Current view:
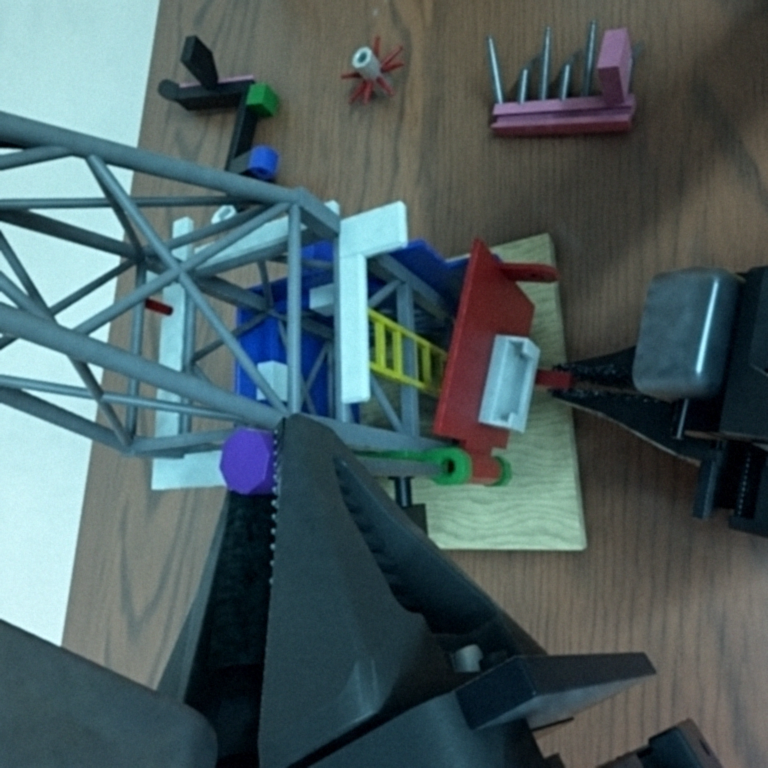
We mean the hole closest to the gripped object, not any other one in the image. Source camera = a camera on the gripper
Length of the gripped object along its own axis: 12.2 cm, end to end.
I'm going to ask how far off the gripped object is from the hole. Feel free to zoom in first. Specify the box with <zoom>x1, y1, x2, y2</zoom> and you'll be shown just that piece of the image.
<zoom>380, 440, 480, 540</zoom>
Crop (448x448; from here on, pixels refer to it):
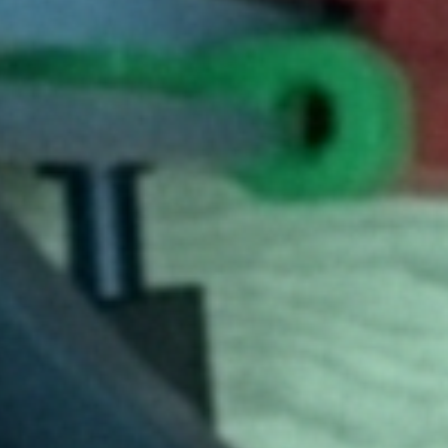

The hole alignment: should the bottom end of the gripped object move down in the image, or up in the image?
Up

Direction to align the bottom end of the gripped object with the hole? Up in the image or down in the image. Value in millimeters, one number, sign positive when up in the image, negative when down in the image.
2

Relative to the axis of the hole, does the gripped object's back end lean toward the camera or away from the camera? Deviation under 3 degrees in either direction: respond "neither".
neither

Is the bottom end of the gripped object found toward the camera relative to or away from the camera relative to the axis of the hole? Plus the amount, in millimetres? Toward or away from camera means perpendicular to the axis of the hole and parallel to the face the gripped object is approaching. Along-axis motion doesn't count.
Away, 2 mm

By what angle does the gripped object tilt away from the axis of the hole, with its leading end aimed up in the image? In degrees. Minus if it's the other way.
1

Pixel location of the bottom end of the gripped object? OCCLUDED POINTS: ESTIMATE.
[268, 133]

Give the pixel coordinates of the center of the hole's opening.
[295, 118]

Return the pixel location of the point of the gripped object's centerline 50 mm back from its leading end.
[23, 122]

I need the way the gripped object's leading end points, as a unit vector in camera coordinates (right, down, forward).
[0.48, 0.15, 0.87]

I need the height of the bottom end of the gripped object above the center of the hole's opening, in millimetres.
2 mm

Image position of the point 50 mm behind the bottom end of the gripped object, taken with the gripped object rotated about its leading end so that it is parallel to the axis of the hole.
[17, 110]
